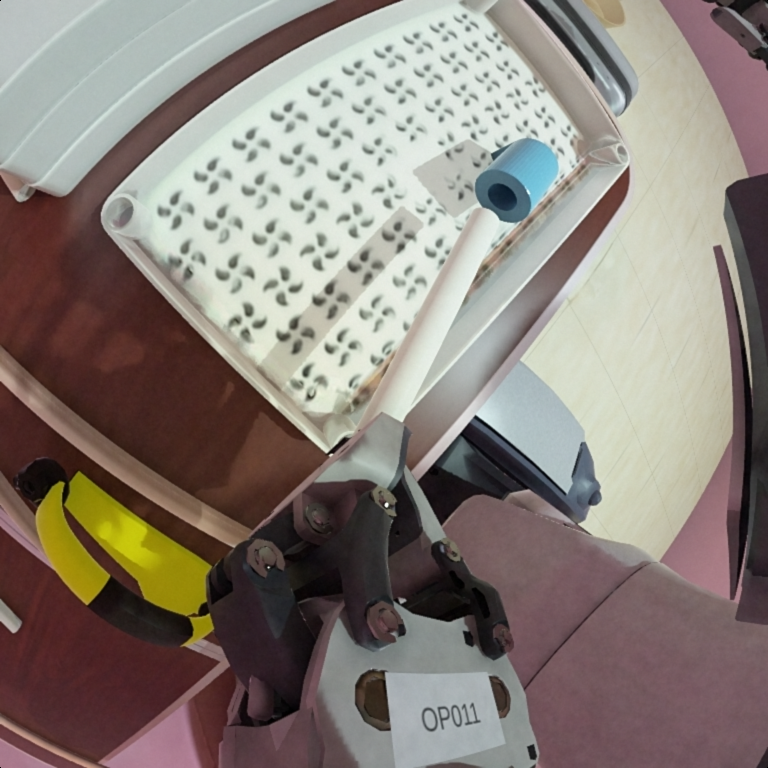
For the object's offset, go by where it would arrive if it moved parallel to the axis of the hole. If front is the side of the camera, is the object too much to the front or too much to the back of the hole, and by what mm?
Too much to the back, 3.6 mm.
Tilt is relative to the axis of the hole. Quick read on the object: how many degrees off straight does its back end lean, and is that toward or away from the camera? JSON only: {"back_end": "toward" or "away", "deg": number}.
{"back_end": "away", "deg": 3}
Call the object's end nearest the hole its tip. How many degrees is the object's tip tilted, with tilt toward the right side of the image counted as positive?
-10°
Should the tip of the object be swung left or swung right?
It should be swung right.
